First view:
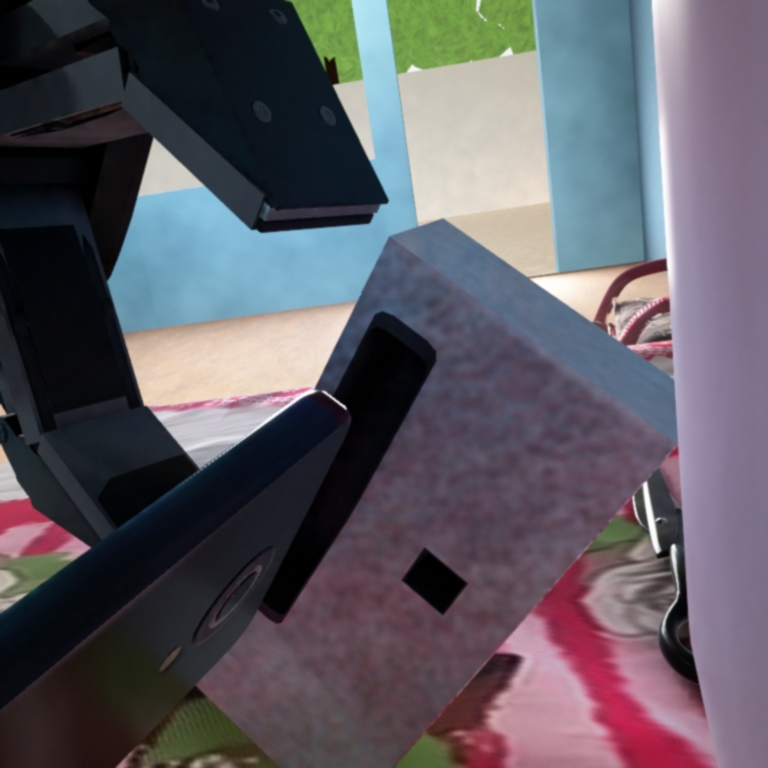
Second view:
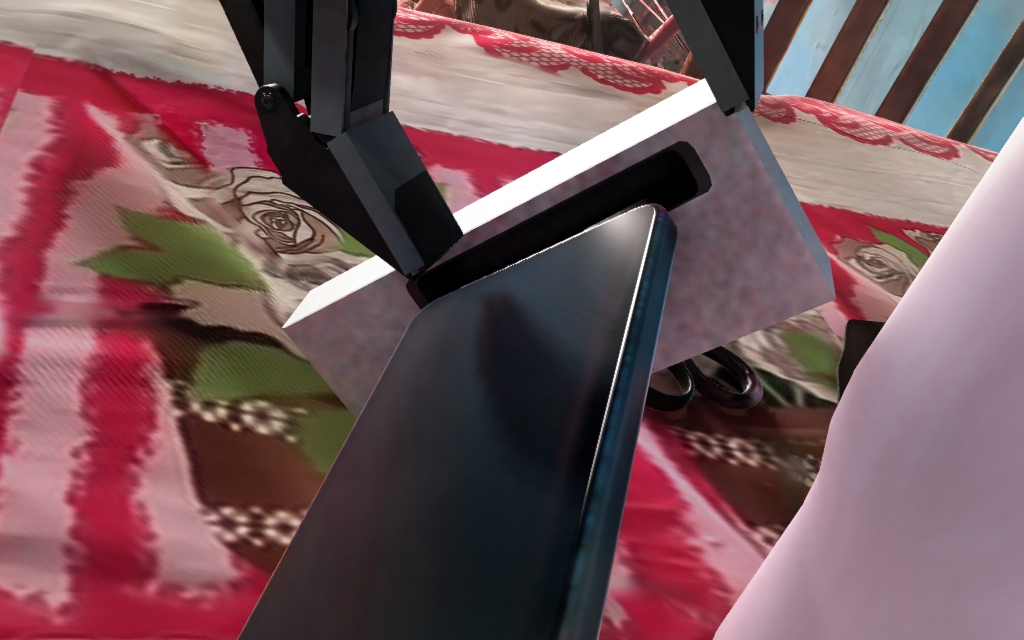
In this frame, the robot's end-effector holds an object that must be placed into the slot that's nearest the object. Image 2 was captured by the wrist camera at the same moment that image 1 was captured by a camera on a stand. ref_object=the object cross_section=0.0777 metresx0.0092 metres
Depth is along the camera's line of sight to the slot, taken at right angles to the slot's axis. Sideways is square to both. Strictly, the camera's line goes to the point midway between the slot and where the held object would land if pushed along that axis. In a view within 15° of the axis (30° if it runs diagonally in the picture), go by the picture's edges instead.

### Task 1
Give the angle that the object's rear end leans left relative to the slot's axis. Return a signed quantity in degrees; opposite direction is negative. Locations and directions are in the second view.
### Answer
+1
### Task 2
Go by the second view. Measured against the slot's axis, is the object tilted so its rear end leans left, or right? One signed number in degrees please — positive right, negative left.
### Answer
-1
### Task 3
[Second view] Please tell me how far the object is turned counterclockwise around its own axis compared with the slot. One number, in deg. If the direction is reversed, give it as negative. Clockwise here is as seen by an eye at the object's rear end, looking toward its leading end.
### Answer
0
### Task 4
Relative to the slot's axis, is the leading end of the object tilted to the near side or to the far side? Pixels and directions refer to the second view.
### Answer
Near side
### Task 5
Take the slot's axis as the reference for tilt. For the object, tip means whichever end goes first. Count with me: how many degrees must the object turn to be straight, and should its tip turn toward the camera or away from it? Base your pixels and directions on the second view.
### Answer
5 degrees, away from the camera.
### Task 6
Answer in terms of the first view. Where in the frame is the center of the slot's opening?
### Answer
(324, 489)
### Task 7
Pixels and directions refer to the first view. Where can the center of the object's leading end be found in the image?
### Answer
(284, 518)
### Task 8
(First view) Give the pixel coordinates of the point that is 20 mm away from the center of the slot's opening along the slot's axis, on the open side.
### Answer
(267, 532)
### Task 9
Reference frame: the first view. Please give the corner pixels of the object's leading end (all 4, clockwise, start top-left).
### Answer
(322, 388), (358, 414), (254, 620), (227, 597)
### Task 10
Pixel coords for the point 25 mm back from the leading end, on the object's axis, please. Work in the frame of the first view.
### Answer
(201, 592)
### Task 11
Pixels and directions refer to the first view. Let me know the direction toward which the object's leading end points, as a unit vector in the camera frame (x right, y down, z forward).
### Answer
[0.49, -0.40, 0.77]
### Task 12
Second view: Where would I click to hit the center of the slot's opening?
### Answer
(549, 240)
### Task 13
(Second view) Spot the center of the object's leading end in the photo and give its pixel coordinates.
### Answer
(541, 265)
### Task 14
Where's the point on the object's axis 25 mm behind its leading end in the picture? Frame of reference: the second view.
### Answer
(518, 322)
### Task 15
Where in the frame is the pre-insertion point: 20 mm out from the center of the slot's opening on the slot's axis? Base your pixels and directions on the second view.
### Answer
(536, 276)
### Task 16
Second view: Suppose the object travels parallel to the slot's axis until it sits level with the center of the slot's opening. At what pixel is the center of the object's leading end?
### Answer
(550, 239)
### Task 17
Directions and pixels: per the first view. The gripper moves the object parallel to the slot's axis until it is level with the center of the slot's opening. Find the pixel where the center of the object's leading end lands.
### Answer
(324, 488)
